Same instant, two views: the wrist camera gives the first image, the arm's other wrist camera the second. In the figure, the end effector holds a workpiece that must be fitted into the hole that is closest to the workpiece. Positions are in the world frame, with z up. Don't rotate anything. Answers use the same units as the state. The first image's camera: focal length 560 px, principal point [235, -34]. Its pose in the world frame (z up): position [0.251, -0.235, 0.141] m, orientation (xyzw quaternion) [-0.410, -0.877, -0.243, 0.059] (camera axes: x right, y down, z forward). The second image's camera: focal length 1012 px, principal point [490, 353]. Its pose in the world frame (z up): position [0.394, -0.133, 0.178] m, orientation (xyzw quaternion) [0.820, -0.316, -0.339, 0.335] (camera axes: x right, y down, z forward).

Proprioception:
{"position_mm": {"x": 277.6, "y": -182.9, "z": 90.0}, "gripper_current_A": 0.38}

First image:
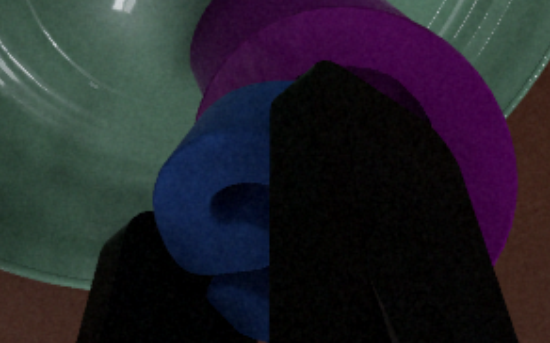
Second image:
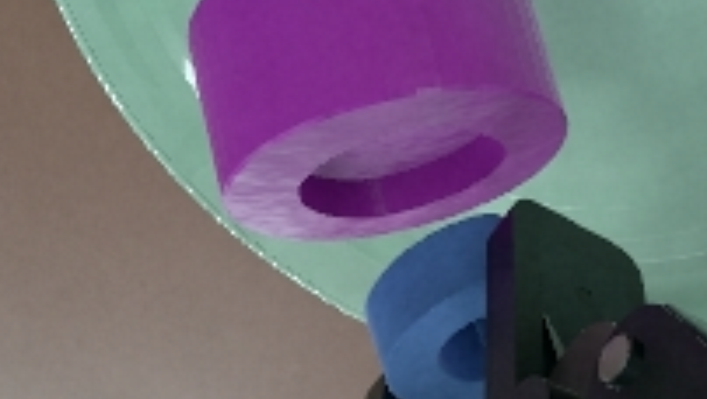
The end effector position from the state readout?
{"x": 277.6, "y": -182.9, "z": 90.0}

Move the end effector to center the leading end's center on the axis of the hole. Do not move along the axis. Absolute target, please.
{"x": 276.0, "y": -179.3, "z": 93.3}

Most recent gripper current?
0.38 A

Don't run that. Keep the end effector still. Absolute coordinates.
{"x": 277.6, "y": -182.9, "z": 90.0}
